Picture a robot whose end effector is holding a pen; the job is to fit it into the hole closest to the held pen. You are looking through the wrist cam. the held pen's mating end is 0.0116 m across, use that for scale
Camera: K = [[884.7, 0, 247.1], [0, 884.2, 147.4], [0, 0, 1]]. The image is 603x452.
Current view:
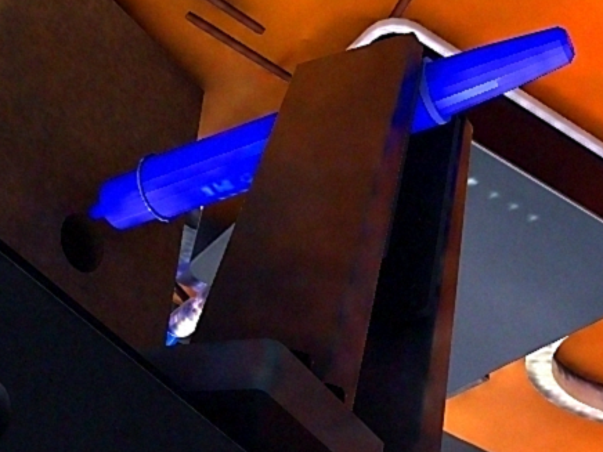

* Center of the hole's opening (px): (82, 242)
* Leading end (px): (90, 213)
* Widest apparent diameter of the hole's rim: 62 px
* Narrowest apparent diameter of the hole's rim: 41 px
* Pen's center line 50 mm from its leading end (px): (274, 149)
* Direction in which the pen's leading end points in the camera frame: [-0.83, 0.30, 0.47]
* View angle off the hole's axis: 49°
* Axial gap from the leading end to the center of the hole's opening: 2 mm
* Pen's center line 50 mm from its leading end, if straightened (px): (274, 155)
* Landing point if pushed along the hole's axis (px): (83, 215)

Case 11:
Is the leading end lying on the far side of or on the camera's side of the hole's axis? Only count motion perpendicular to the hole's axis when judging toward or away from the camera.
Far side

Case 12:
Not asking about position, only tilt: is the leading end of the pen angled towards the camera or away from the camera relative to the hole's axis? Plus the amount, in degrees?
Towards, 1°
